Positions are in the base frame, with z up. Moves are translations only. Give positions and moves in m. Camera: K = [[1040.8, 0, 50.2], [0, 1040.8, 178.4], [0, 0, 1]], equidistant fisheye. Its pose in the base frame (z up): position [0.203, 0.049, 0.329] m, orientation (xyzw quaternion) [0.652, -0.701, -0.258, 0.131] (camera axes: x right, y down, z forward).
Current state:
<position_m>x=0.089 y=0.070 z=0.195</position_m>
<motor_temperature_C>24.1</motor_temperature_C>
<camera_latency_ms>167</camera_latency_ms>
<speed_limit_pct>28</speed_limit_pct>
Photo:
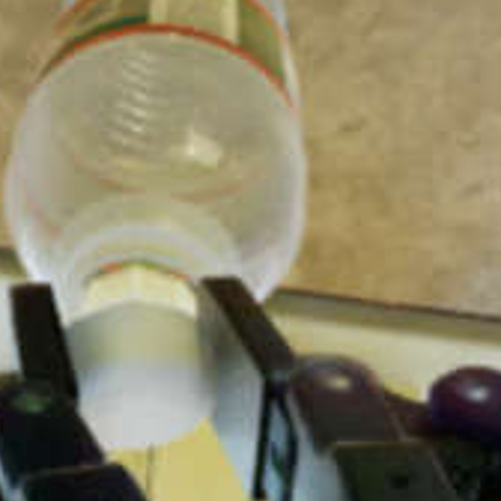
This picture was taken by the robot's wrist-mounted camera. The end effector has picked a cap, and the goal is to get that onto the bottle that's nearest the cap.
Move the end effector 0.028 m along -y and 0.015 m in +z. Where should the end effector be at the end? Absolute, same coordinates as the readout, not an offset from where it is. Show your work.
Now at x=0.089 y=0.070 z=0.195
Move by x=0.000 y=-0.028 z=0.015
x: 0.089 + 0.000 = 0.089
y: 0.070 - 0.028 = 0.042
z: 0.195 + 0.015 = 0.210
Answer: x=0.089 y=0.042 z=0.210

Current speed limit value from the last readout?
28%

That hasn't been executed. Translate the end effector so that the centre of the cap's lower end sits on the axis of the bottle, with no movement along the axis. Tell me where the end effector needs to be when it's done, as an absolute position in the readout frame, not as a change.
x=0.085 y=0.069 z=0.195
